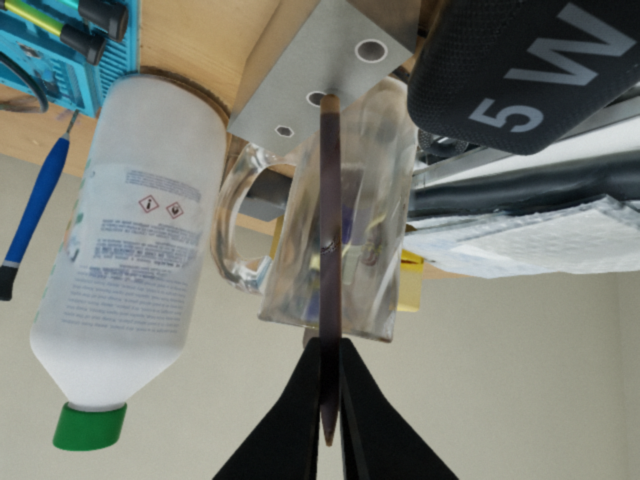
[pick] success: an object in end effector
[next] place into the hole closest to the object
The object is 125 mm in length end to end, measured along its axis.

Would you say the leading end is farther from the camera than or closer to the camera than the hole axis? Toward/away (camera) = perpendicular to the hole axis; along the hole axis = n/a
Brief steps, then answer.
Leading end at (330, 98), hole at (319, 99)
Gap along the axis ≈ 2.8 mm
Pushed straight in, it lands at (331, 92)
Its miss has a component of 9.7 px closer to the camera
Scale that way ≈ 1.64 px/mm
Offset = 9.7 / 1.64 = 5.9 mm
=> Closer
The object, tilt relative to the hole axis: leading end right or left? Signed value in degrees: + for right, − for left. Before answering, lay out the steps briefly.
Leading end at (330, 98)
50 mm back along its center line: (330, 216)
If it were straight, that would be at (307, 213)
The difference has a component of 22.6 px right
At about 2.75 px/mm, that's 22.6 / 2.75 = 8.2 mm
Its tail end leans asin(8.2 / 50) = 9° that way, so its leading end points left
=> -9
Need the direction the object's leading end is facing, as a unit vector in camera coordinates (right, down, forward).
[0.01, -0.97, 0.25]
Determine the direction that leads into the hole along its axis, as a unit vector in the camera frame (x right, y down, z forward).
[0.17, -0.95, 0.26]
